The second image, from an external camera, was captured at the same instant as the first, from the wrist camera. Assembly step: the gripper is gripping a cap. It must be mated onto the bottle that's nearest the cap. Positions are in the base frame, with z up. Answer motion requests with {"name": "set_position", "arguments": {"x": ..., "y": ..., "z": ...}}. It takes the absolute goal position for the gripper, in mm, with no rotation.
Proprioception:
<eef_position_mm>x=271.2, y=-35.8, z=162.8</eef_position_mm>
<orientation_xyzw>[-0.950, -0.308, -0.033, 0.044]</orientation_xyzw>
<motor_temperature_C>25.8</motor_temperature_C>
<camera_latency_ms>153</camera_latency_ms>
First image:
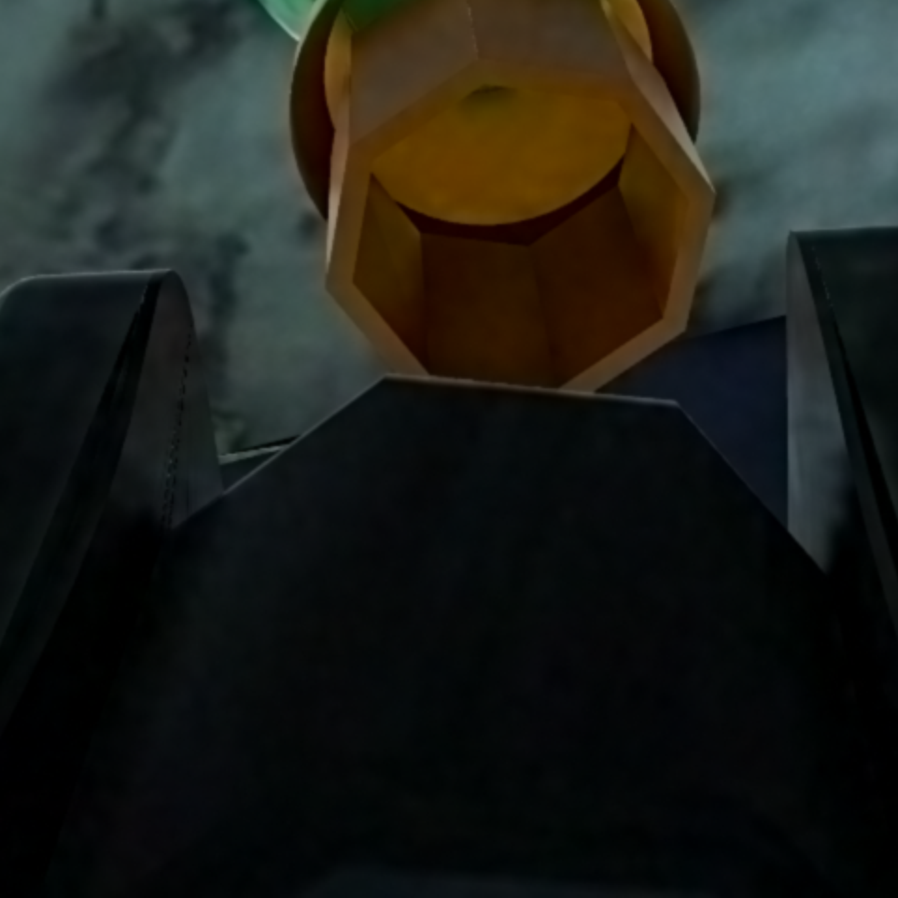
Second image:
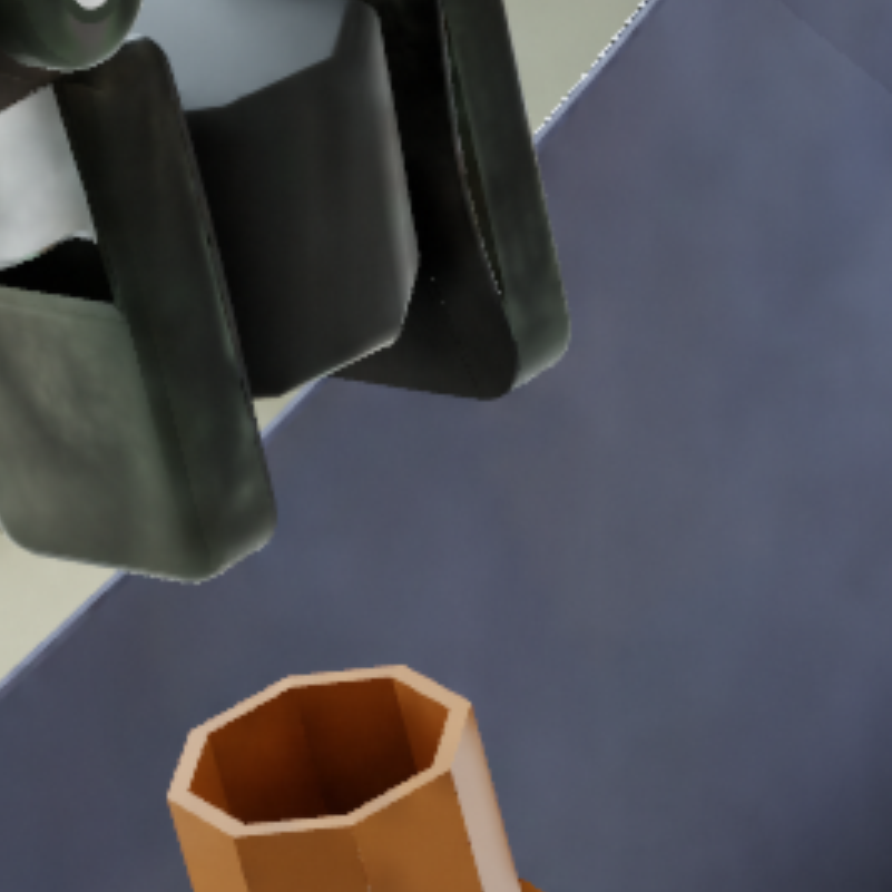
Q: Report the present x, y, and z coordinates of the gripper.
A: x=271.2, y=-35.8, z=162.8
